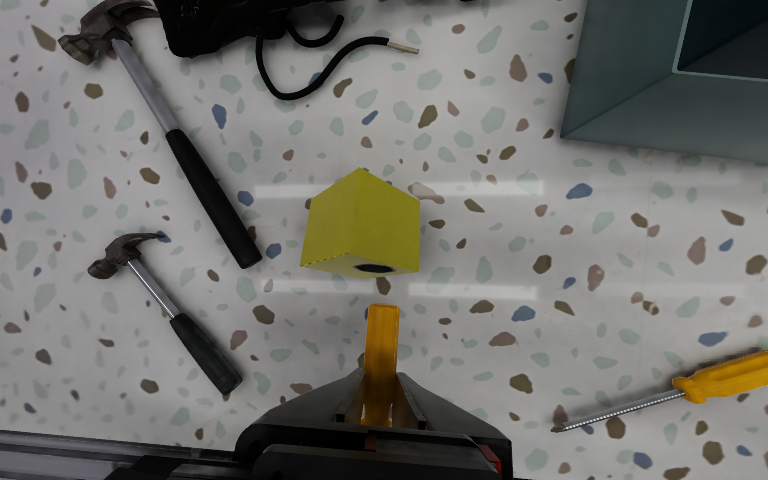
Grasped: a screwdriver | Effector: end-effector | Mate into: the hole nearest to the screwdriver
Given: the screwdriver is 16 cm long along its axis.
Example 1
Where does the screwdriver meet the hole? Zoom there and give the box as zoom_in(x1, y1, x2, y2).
zoom_in(220, 200, 500, 480)
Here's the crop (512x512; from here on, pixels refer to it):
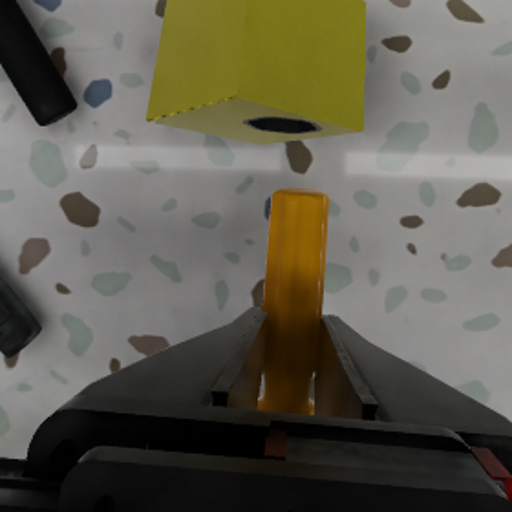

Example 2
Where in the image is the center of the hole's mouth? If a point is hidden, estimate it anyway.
[282, 125]

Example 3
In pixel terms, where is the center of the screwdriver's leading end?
[300, 189]

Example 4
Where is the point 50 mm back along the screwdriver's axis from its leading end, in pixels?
[288, 363]

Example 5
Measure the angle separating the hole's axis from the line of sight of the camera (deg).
78.3 deg

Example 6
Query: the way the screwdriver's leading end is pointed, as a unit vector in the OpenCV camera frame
[0.07, -0.99, 0.14]

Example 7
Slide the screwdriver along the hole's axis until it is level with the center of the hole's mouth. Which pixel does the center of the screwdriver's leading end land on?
[304, 129]

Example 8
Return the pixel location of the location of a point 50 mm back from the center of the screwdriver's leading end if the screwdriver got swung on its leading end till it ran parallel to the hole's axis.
[289, 376]

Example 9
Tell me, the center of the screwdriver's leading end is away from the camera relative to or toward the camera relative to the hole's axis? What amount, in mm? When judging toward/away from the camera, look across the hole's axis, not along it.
Unclear from this view: probably between 5 mm toward and 8 mm away. I'd look again from closer, or from another side.

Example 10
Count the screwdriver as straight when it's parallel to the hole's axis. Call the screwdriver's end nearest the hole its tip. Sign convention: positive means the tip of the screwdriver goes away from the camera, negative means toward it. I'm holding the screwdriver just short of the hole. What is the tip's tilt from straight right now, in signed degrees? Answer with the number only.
-10.7
